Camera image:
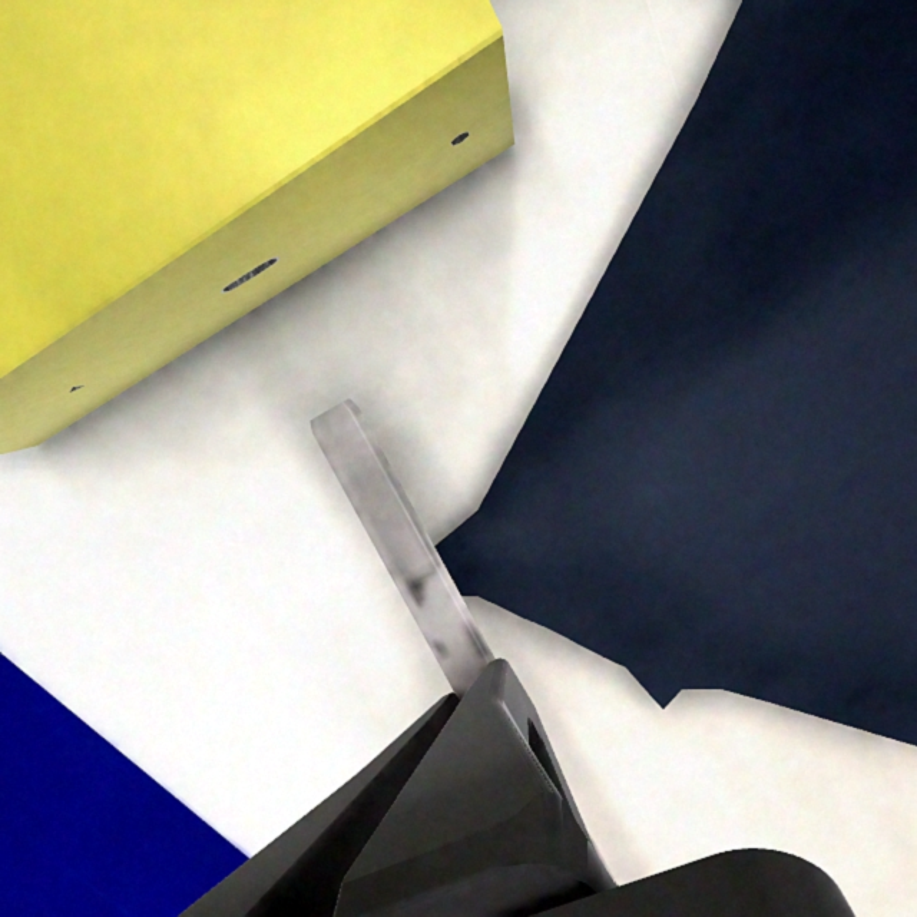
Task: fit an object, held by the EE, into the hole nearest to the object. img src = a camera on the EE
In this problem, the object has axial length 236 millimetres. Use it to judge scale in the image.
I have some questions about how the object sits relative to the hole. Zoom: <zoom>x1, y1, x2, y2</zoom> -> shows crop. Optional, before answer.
<zoom>130, 230, 530, 630</zoom>
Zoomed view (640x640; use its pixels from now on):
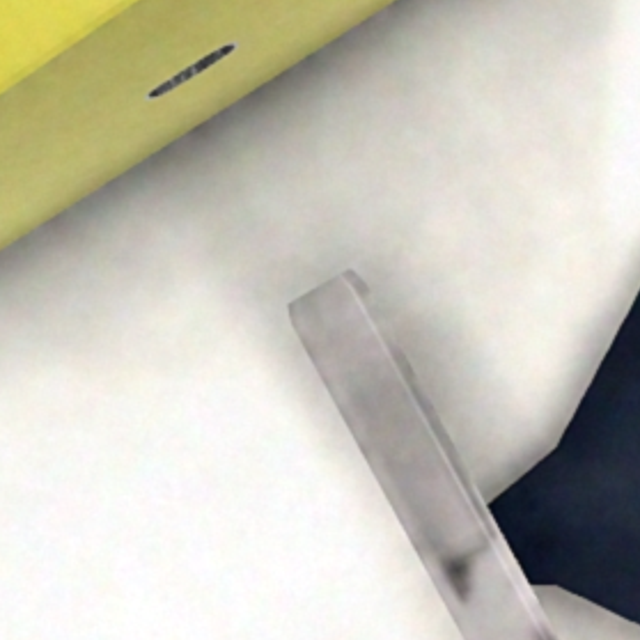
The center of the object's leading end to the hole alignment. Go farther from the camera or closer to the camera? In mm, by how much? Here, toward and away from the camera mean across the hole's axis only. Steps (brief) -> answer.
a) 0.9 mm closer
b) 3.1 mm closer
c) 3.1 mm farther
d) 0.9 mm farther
Leading end at [318, 287], hole at [191, 71]
Gap along the axis ≈ 31.6 mm
Pushed straight in, it lands at [190, 63]
Its miss has a component of 7.8 px closer to the camera
Scale that way ≈ 2.53 px/mm
Offset = 7.8 / 2.53 = 3.1 mm
=> c
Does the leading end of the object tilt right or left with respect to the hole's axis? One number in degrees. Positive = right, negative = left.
1
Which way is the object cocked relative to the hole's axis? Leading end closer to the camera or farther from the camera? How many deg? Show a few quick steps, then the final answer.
Leading end at [318, 287]
30 mm back along its center line: [429, 490]
If it were straight, that would be at [432, 484]
The difference has a component of 4.3 px closer to the camera
At about 1.55 px/mm, that's 4.3 / 1.55 = 2.8 mm
Its back end leans asin(2.8 / 30) = 5° that way, so its leading end points farther from the camera
=> 5 degrees farther
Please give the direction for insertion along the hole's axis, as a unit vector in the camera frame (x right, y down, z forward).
[-0.48, -0.87, -0.14]
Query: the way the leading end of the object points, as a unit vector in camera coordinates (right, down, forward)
[-0.47, -0.88, -0.04]
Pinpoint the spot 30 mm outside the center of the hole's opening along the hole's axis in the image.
[311, 278]
